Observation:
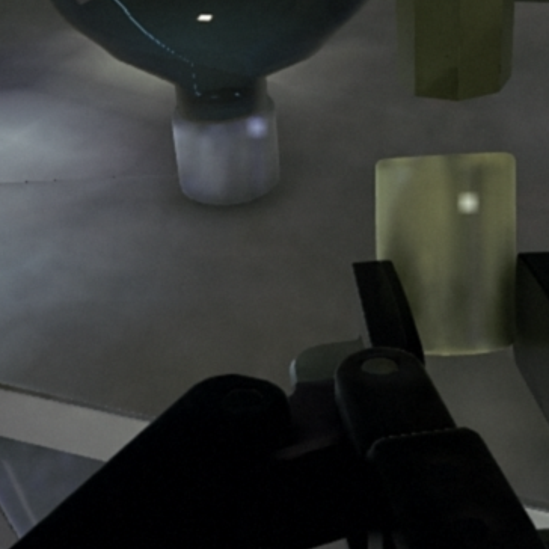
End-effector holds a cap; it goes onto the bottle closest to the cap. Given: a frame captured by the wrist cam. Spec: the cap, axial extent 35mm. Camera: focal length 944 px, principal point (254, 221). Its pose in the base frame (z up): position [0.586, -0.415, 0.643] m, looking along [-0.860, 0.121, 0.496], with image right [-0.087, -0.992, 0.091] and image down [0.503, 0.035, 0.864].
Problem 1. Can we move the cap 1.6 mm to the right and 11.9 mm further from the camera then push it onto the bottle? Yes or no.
No. Tilt the cap's tail end 3° to the left and 27° further from the camera, pivoting on its leading end. Then make that move, and push it straight on.
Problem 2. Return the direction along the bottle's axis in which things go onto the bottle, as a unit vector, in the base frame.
[0.00, 0.00, -1.00]
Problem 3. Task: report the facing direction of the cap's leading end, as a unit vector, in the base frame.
[-0.46, 0.01, -0.89]
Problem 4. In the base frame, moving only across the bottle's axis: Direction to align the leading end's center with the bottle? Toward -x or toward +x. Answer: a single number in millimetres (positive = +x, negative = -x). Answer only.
-11.7
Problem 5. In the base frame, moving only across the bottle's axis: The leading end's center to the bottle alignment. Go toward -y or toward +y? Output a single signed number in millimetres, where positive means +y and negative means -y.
-2.7
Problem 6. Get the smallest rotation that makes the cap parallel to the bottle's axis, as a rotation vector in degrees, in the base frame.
[0, -27, 0]
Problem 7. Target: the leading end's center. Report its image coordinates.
(444, 155)
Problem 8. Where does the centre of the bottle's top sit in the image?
(453, 79)
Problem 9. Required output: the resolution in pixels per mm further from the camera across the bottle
2.0
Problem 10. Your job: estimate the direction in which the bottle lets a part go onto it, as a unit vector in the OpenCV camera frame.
[-0.09, -0.86, -0.50]
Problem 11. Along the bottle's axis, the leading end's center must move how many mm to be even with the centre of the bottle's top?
10.0 mm
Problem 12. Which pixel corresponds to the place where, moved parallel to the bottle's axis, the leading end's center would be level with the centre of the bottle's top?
(444, 104)
